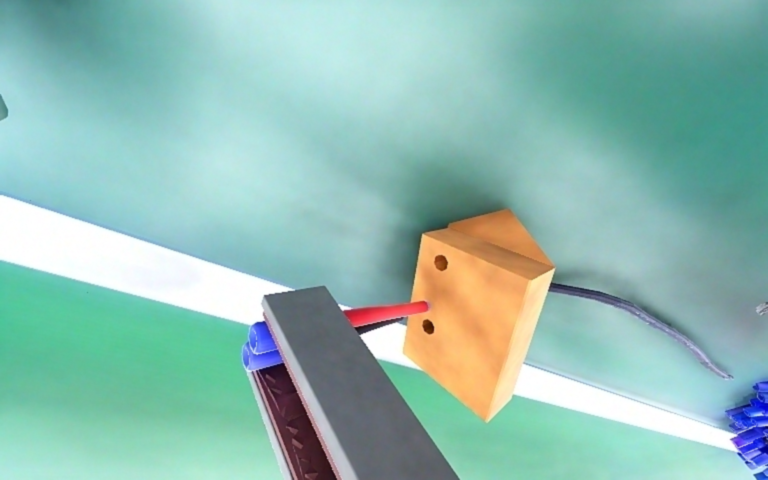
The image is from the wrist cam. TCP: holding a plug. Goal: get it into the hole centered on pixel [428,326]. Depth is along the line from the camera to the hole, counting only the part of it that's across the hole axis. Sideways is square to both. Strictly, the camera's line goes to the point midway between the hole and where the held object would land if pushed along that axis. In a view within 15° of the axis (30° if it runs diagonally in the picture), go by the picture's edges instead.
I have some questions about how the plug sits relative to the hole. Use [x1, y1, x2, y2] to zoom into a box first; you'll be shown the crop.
[370, 250, 480, 360]
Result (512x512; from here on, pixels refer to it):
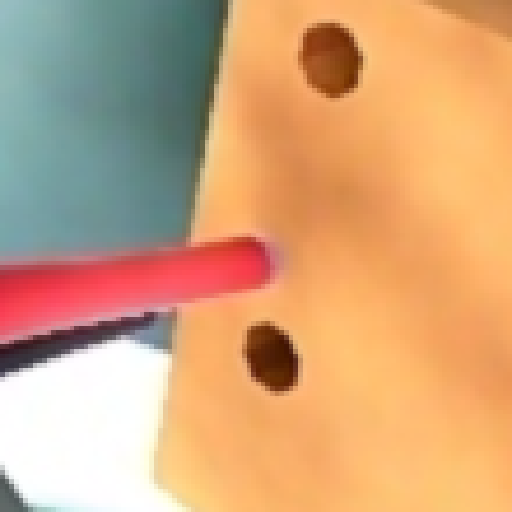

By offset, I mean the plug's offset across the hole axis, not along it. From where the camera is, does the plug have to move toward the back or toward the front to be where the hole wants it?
back

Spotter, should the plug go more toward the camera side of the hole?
No

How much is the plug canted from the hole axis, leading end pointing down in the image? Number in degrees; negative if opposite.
6.9

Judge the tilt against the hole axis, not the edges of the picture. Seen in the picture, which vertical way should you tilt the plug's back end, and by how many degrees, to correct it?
Down, 6.9°

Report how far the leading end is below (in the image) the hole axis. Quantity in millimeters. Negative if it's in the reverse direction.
-8.5

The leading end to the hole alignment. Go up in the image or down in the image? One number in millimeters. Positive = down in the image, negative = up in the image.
8.5

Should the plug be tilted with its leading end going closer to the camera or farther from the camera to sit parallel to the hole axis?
closer

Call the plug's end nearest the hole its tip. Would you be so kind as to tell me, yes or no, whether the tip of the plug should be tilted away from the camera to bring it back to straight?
No

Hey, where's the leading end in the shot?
[272, 258]

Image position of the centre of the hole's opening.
[271, 358]

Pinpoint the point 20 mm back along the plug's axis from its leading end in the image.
[124, 292]

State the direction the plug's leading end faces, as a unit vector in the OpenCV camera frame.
[0.75, -0.01, 0.67]

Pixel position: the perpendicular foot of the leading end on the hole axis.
[260, 363]

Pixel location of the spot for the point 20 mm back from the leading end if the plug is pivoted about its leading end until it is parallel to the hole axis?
[124, 323]

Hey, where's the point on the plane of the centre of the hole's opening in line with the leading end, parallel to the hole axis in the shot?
[283, 253]
